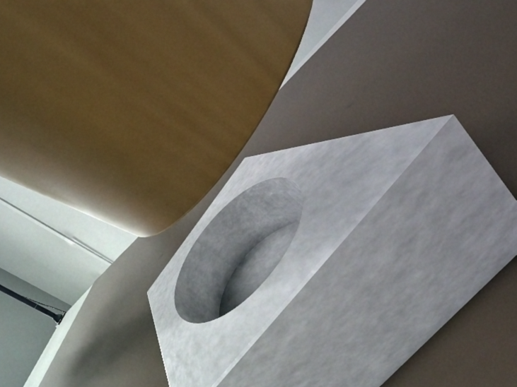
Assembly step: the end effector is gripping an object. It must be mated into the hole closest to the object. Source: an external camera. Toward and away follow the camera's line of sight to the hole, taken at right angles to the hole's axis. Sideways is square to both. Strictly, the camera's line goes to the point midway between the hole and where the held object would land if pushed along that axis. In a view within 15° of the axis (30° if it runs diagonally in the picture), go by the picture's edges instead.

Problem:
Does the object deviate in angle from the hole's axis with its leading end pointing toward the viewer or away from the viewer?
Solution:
away
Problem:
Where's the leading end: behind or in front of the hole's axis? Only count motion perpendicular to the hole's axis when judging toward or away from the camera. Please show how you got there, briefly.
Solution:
Leading end at (189, 121), hole at (225, 248)
Gap along the axis ≈ 53.7 mm
Pushed straight in, it lands at (300, 218)
Its miss has a component of 35.1 px toward the viewer
Scale that way ≈ 1.1 px/mm
Offset = 35.1 / 1.1 = 31.9 mm
Answer: in front
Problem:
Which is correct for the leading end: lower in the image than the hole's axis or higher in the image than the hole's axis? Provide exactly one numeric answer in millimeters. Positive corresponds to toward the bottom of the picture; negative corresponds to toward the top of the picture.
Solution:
-28.8
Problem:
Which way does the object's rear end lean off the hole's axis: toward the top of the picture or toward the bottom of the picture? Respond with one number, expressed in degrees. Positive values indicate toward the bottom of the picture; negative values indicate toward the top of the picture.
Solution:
6
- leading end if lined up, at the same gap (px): (139, 185)
